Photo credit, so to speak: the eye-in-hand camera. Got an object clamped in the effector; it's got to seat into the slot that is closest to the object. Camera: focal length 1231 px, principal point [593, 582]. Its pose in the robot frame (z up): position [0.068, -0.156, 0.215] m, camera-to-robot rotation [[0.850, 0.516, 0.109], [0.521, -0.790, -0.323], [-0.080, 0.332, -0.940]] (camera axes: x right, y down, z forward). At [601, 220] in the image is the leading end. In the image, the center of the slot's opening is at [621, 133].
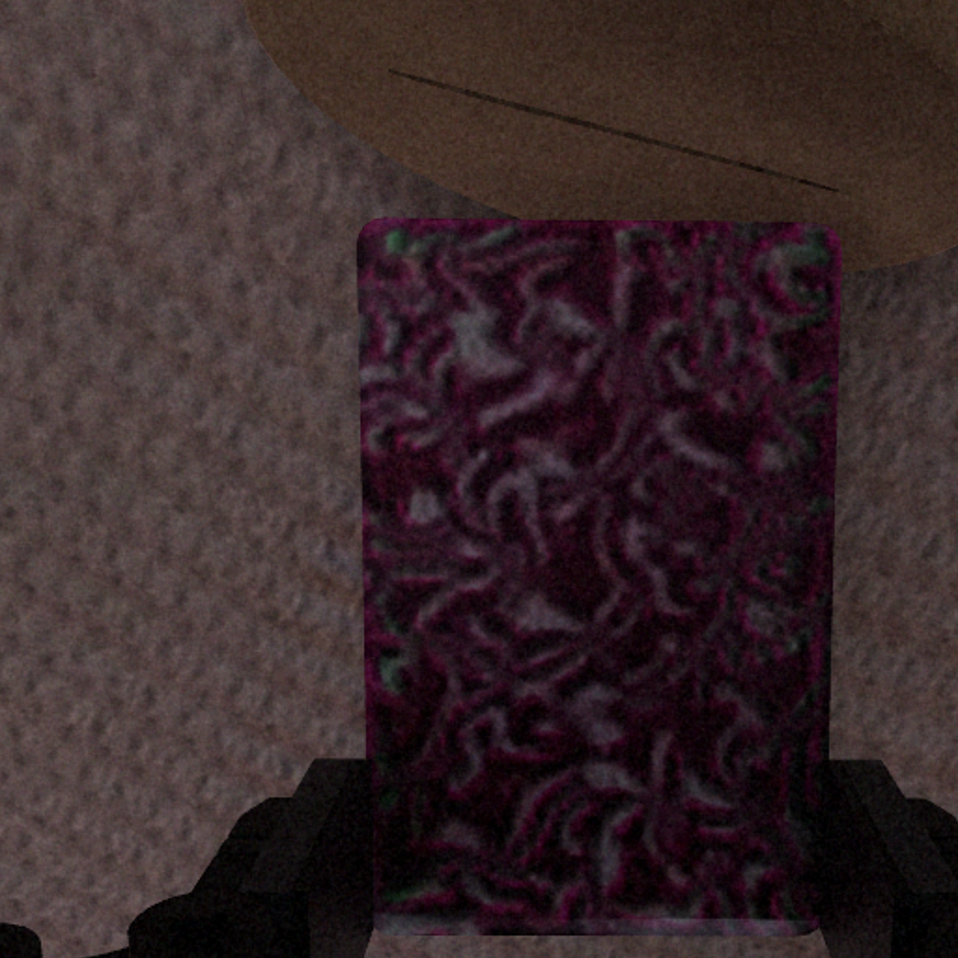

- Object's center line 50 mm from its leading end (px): [598, 642]
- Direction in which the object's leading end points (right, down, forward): [0.01, -0.99, -0.11]
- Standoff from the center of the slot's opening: 12.3 mm
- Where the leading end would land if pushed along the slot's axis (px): [627, 119]
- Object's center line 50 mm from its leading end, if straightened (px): [495, 634]
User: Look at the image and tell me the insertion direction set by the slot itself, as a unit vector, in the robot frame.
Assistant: [-0.29, 0.88, -0.37]
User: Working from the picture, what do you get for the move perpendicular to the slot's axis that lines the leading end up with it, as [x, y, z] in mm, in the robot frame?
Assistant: [0.0, -1.8, -4.2]
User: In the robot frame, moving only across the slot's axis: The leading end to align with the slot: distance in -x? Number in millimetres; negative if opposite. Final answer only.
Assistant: 0.0
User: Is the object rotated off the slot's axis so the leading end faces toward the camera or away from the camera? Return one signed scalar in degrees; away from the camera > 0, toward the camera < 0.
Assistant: -7
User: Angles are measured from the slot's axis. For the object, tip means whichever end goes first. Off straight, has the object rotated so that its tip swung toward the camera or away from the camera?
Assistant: Toward the camera
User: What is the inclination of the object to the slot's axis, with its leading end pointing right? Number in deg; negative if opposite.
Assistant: -14
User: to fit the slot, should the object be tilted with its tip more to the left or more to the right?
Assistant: right
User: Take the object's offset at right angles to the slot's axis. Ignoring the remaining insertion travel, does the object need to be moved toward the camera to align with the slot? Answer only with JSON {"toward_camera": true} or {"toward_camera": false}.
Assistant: {"toward_camera": false}
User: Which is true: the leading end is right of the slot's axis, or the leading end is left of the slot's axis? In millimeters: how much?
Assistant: Right, 0.2 mm
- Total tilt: 16°
